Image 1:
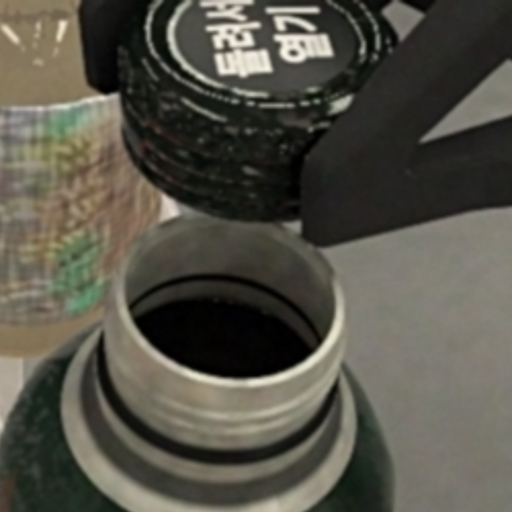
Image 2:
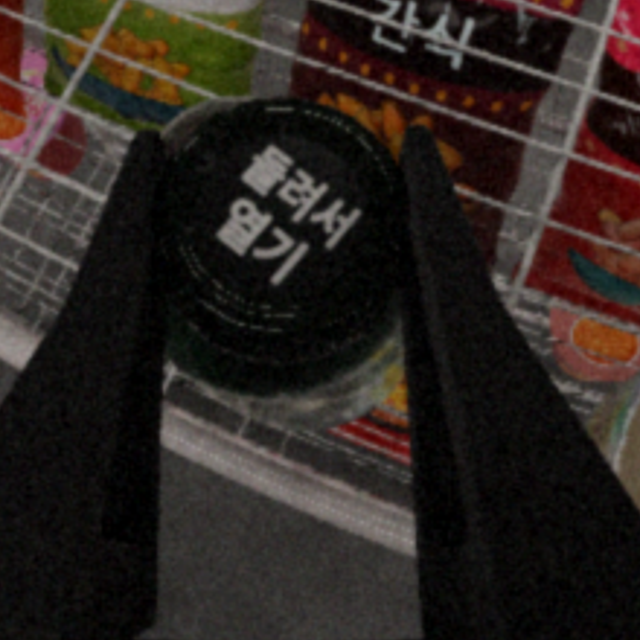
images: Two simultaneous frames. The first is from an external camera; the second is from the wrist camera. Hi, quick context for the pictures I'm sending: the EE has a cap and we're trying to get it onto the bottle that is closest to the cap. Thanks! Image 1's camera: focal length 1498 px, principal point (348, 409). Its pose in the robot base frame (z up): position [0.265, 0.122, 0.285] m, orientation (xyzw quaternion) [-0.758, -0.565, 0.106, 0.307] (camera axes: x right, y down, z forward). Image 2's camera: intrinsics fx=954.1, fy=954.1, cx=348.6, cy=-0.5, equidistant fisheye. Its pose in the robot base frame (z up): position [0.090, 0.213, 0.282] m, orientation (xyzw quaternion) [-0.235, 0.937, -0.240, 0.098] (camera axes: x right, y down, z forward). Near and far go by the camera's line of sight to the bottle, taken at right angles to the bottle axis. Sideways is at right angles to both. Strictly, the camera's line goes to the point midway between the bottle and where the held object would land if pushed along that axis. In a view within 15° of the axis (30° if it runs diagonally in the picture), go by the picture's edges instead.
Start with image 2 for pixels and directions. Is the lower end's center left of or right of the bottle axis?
right

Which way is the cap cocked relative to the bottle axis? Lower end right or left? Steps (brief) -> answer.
Lower end at (281, 244)
10 mm back along its center line: (281, 226)
If it were straight, that would be at (272, 225)
The difference has a component of 7.5 px right
At about 6.95 px/mm, that's 7.5 / 6.95 = 1.1 mm
Its tail end leans asin(1.1 / 10) = 6° that way, so its lower end points left
Answer: left

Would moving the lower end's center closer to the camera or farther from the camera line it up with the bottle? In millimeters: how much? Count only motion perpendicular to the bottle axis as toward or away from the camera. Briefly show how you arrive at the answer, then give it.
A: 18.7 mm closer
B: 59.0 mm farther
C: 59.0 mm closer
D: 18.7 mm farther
Image 2: lower end at (281, 244), bottle at (229, 177)
Image 1: lower end at (259, 134), bottle at (231, 293)
Let g be the gap along the axis, d the offset away from image 2's camera, and s the offset to the right in image 2
s ≈ 2.3 mm
In image 2 it looks -12.8 mm out along the axis: 0.38 g + 0.93 d - 0.02 s = -12.8
In image 1 it looks 22.2 mm out along the axis: 0.66 g - 0.75 d + 0.07 s = 22.2
Solving: g = 12.2 mm, d = -18.7 mm
Answer: D

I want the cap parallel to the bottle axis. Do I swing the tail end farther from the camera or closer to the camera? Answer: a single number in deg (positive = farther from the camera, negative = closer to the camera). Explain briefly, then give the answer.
Lower end at (281, 244)
10 mm back along its center line: (281, 226)
If it were straight, that would be at (272, 225)
The difference has a component of 4.4 px closer to the camera
At about 6.61 px/mm, that's 4.4 / 6.61 = 0.7 mm
Its tail end leans asin(0.7 / 10) = 4° that way, so its lower end points farther from the camera
Answer: 4
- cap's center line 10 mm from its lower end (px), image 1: (262, 74)
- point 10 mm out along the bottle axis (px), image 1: (241, 244)
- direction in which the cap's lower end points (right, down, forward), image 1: [-0.09, 0.66, 0.74]
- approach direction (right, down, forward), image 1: [-0.19, 0.58, 0.79]
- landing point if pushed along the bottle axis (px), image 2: (291, 263)
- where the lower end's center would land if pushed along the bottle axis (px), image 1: (247, 196)
